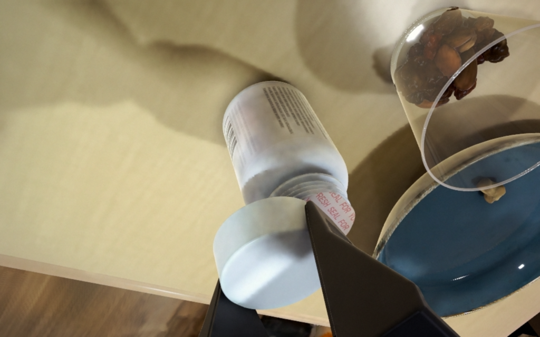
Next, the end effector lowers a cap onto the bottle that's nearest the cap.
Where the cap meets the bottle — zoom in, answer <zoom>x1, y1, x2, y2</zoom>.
<zoom>80, 17, 400, 337</zoom>
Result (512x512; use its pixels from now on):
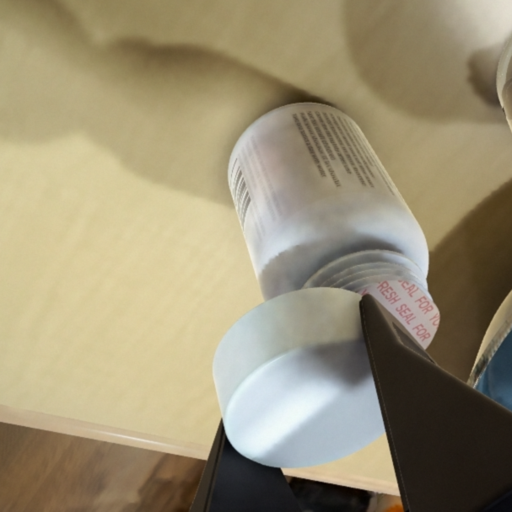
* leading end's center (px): x=302, y=355
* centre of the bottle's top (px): x=376, y=336
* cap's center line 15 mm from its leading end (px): x=318, y=402
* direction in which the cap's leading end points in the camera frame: [-0.25, -0.61, 0.76]
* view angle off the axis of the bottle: 50°
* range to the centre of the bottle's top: 19.4 cm
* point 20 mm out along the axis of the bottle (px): x=402, y=394
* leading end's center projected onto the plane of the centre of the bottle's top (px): x=294, y=332
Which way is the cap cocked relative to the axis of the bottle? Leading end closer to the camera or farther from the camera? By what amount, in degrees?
0°
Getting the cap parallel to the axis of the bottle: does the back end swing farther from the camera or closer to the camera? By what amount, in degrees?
0°
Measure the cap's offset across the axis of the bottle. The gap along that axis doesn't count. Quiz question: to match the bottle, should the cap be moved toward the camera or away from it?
Away from it
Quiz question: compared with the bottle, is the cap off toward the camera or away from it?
Toward it
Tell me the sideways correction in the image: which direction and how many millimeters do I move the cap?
Right, 19.1 mm
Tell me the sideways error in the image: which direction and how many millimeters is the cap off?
Left, 19.1 mm
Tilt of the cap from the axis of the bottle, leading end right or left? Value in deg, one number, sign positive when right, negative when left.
0
